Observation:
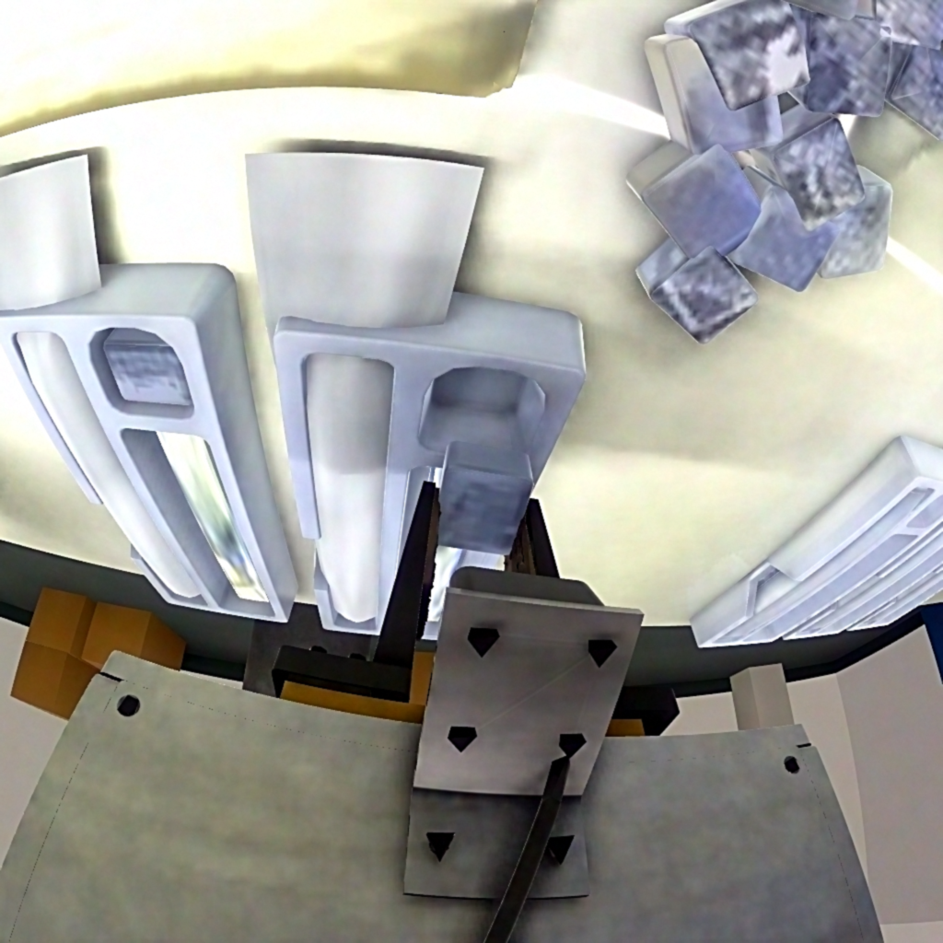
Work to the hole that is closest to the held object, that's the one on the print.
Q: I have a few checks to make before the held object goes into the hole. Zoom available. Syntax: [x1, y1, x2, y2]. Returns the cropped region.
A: [350, 380, 610, 640]
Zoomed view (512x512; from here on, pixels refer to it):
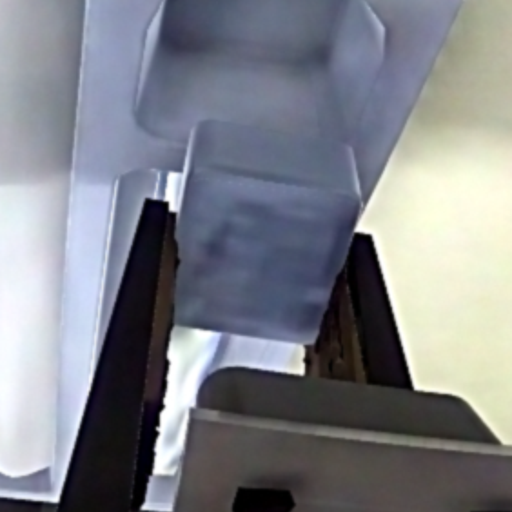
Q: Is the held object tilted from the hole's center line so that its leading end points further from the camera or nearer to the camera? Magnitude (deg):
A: further, 20°
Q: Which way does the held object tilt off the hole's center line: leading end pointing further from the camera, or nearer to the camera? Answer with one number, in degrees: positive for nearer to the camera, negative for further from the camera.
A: -20
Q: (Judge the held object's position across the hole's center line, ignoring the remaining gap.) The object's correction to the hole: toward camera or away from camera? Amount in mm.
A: Toward camera, 22.6 mm.
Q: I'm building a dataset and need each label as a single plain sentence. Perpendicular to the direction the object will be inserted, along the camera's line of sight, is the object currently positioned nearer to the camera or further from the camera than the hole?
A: It is positioned further from the camera.
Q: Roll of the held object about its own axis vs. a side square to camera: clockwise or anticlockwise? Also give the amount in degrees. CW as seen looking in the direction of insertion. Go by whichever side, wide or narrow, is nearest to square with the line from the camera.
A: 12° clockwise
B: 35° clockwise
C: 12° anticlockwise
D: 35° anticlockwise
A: A
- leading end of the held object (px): [257, 205]
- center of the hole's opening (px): [258, 82]
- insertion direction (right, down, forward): [-0.01, -0.78, 0.62]
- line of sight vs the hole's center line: 46°
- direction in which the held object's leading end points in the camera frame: [0.01, -0.53, 0.85]
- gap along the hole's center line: 7.6 mm
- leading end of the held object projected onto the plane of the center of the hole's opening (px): [256, 171]
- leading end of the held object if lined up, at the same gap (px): [259, 117]
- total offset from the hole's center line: 22.6 mm
